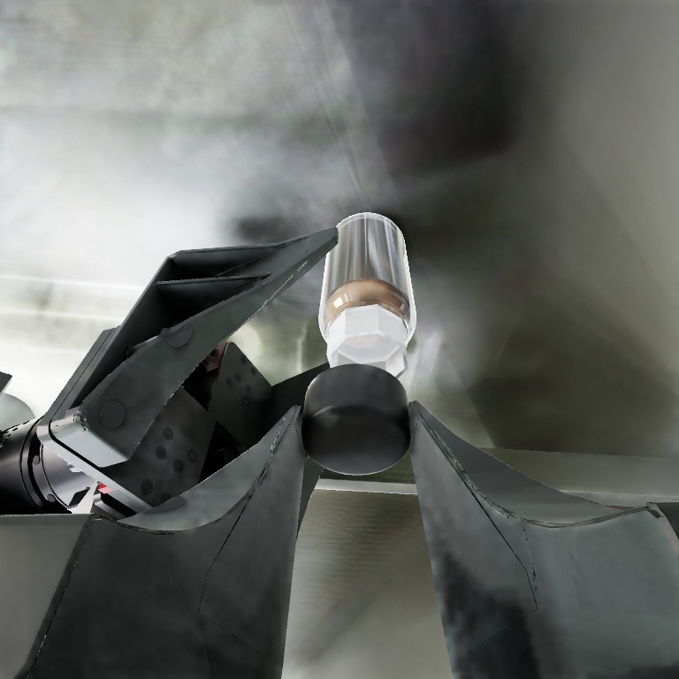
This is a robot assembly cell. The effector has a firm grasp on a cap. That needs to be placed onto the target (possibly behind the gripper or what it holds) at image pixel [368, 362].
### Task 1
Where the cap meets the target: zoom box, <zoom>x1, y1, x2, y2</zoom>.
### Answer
<zoom>250, 300, 440, 490</zoom>
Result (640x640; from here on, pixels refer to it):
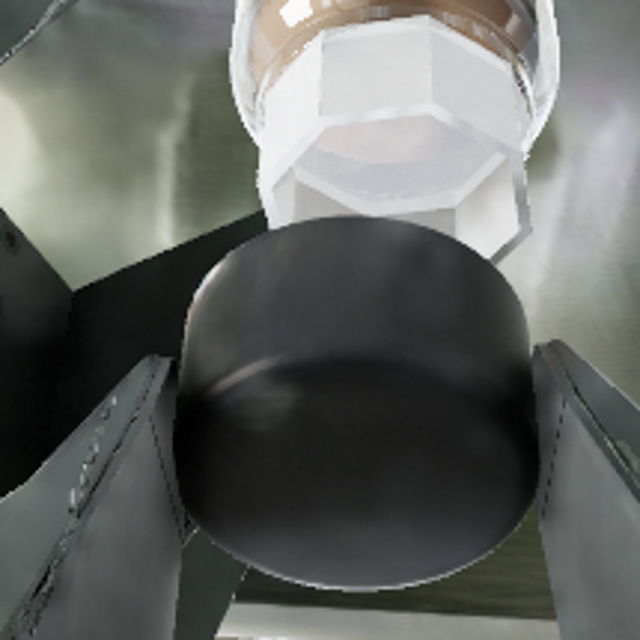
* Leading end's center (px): (356, 342)
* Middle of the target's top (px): (397, 210)
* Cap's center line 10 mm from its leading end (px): (355, 413)
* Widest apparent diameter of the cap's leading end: 342 px
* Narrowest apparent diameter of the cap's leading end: 242 px
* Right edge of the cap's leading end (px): (528, 344)
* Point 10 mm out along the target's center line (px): (398, 276)
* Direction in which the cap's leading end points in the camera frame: [0.05, -0.61, 0.79]
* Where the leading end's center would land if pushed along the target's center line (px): (357, 253)
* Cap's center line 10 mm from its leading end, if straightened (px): (355, 416)

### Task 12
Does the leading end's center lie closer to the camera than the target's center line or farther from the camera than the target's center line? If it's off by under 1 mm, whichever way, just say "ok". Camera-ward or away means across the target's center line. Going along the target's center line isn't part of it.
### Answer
Farther

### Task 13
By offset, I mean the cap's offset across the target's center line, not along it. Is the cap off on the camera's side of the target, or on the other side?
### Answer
the other side

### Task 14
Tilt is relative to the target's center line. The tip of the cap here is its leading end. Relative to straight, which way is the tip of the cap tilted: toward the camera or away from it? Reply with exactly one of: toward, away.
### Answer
away

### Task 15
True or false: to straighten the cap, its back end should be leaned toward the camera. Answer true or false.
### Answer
false

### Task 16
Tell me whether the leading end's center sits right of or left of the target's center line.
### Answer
Left
